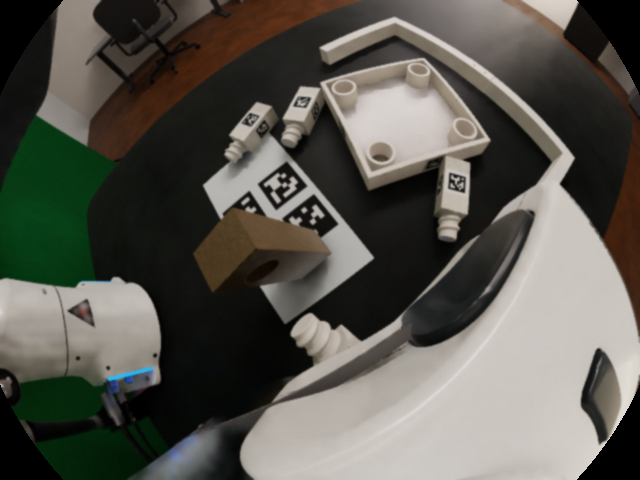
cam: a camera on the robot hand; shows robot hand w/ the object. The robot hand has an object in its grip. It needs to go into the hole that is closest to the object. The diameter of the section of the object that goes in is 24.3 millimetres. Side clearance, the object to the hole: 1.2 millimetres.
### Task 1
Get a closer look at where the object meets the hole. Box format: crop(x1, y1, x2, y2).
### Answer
crop(210, 230, 380, 400)
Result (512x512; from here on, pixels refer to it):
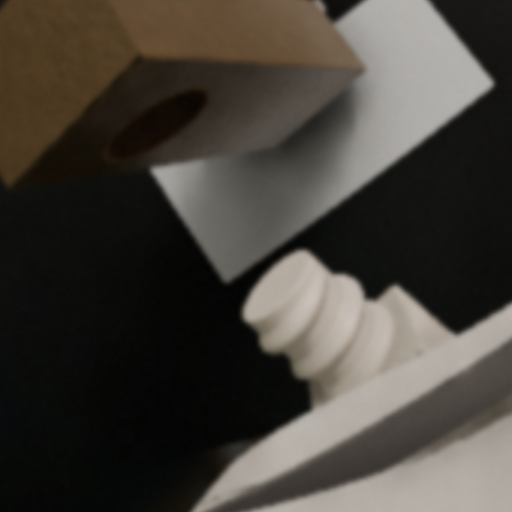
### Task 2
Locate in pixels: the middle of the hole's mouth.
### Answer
(158, 125)
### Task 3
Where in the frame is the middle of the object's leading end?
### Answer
(275, 285)
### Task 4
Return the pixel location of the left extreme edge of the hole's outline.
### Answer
(109, 157)
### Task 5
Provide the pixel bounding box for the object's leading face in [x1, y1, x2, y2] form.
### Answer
[241, 249, 308, 321]
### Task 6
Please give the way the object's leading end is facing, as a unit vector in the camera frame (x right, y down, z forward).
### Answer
[-0.69, -0.71, -0.15]
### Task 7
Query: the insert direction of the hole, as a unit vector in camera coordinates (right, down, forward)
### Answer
[-0.58, -0.76, 0.28]
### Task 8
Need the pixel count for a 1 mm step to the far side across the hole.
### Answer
1.3
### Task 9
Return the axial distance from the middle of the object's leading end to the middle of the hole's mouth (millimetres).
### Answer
44 mm
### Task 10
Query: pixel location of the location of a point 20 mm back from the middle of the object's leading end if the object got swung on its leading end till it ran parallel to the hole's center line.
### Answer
(331, 362)
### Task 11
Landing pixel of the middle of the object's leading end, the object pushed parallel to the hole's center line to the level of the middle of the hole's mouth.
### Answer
(160, 115)
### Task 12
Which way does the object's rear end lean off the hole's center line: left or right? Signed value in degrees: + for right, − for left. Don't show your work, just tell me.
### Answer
13
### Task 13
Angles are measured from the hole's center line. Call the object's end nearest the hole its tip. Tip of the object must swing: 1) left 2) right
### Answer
2
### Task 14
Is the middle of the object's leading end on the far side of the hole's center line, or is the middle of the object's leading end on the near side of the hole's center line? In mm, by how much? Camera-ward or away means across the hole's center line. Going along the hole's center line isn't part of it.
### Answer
Can't tell exactly from this view: probably between 9 mm to the near side and 1 mm to the far side. A closer look or another angle would help.
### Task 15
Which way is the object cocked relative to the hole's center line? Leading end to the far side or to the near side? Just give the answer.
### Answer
Near side
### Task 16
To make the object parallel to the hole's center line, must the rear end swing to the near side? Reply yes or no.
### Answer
Yes
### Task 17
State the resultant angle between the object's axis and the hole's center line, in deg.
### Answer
26°
